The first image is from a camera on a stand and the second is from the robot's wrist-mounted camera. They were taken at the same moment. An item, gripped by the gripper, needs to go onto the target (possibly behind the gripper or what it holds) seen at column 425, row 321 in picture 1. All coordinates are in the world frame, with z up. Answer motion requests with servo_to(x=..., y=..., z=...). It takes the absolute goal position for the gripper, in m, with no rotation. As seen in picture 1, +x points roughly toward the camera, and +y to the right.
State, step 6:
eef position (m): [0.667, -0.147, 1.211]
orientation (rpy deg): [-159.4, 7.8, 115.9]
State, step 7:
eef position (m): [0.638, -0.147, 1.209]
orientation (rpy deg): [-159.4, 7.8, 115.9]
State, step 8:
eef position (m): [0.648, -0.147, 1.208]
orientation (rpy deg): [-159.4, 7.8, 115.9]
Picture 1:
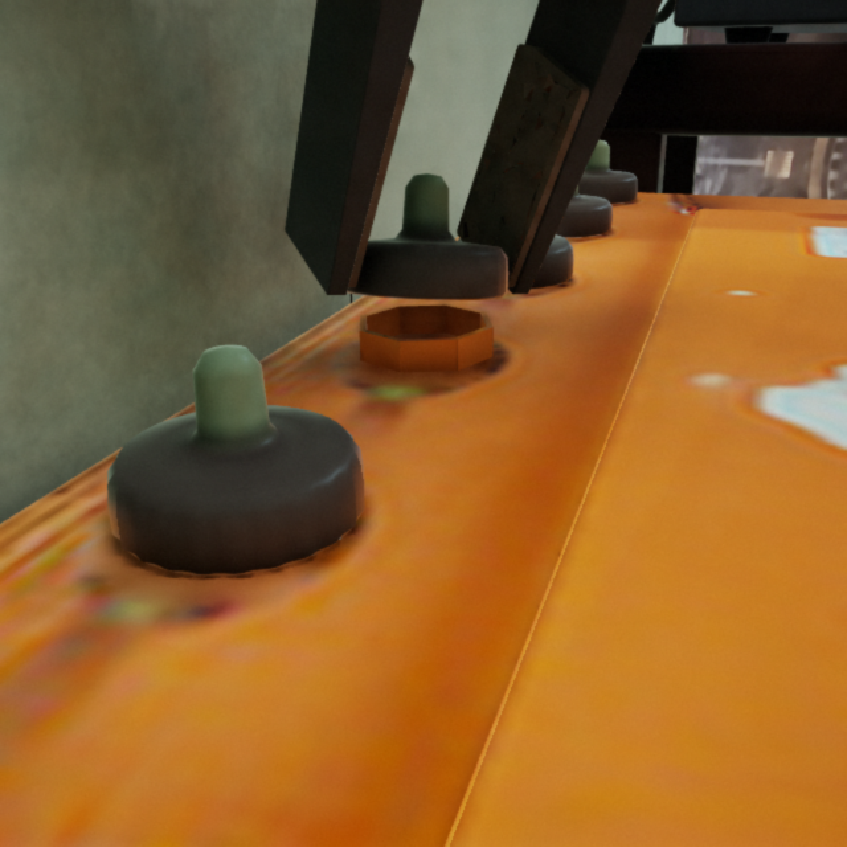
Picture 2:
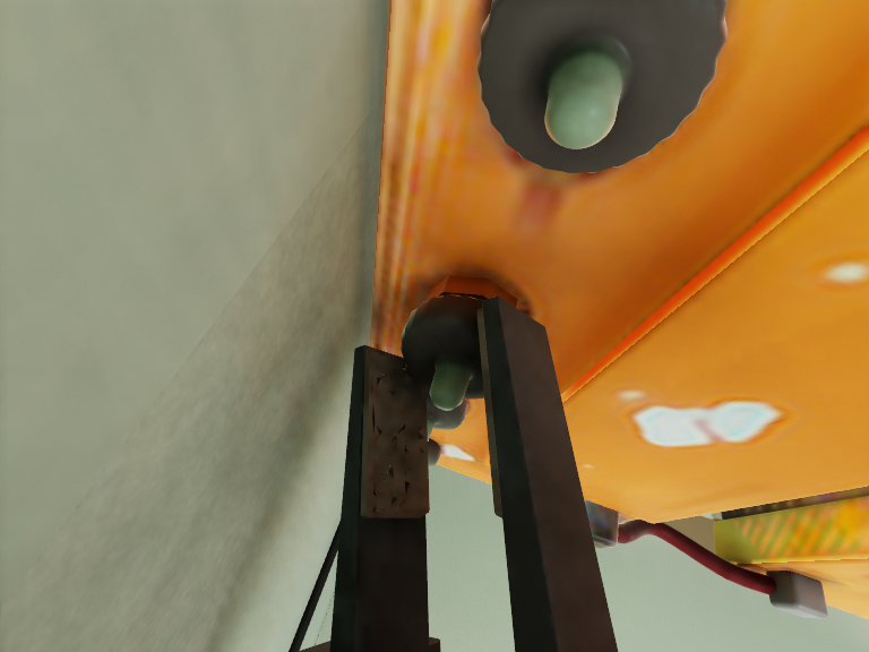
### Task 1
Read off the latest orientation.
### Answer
[-159.4, 7.8, 115.9]
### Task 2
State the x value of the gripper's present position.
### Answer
0.648
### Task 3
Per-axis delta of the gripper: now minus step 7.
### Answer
[0.010, 0.000, -0.001]
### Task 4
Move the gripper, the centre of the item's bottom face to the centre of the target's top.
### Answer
servo_to(x=0.648, y=-0.147, z=1.202)
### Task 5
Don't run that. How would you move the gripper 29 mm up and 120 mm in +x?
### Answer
servo_to(x=0.768, y=-0.147, z=1.237)
